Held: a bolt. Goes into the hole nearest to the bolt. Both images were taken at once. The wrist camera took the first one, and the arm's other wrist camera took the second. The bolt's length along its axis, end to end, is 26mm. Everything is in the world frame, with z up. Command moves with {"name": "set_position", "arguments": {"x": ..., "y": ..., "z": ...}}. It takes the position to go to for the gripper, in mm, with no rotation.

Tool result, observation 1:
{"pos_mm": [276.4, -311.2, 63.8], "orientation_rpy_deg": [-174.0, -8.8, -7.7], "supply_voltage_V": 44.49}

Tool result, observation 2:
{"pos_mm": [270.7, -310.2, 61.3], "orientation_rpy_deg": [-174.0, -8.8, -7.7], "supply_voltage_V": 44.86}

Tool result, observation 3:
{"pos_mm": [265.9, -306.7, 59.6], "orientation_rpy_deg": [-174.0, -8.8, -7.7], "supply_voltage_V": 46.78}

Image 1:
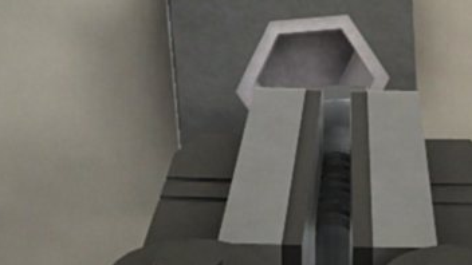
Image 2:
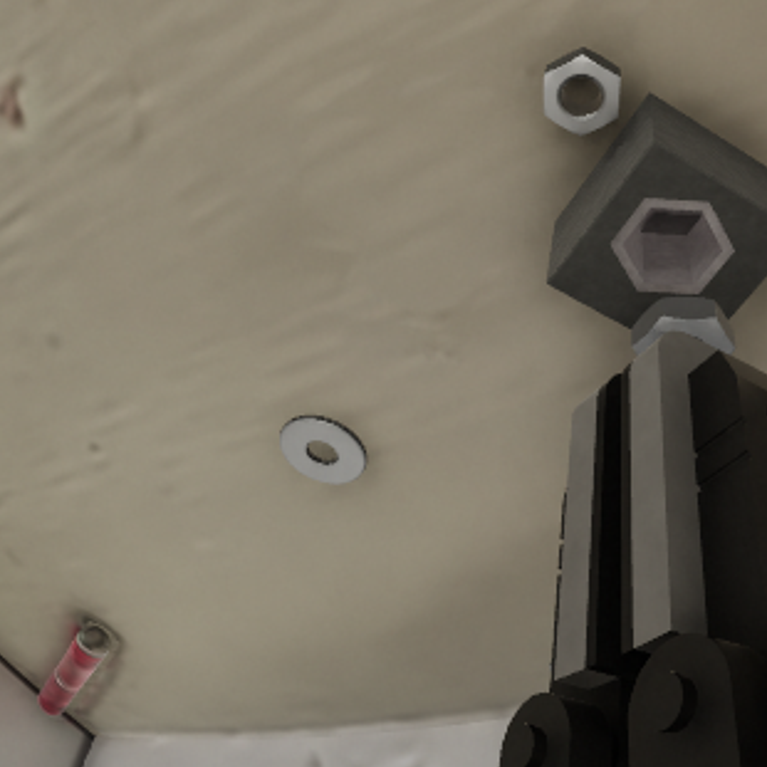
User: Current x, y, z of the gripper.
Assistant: [265.9, -306.7, 59.6]
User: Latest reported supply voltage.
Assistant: 46.78 V
